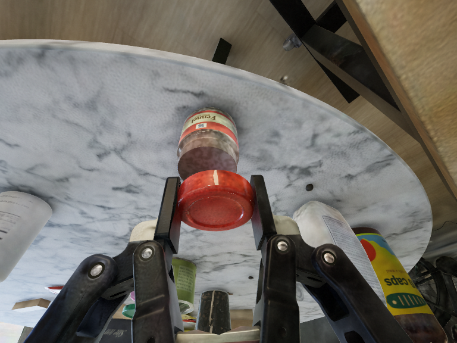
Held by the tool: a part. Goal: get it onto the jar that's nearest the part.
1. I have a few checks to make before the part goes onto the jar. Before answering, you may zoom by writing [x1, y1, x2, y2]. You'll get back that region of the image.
[150, 100, 300, 250]
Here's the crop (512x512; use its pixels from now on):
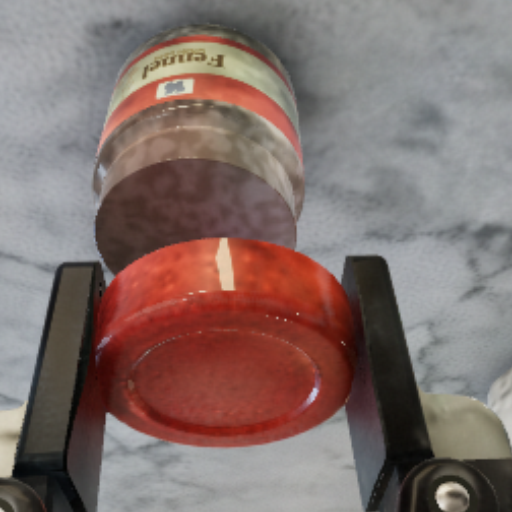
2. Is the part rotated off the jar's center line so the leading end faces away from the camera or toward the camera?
toward
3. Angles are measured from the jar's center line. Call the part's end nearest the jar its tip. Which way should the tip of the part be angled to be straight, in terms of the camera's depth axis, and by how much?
Away from the camera, 3°
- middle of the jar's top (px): (196,240)
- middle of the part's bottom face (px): (226,324)
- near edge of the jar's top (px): (197,157)
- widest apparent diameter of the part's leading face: 252 px
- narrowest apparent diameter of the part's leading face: 153 px
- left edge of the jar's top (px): (92,237)
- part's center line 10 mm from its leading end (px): (225,372)
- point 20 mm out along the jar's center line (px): (192,317)
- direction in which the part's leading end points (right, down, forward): [-0.04, -0.73, 0.69]
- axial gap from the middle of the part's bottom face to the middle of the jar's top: 21.4 mm
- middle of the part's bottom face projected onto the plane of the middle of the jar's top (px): (227,240)
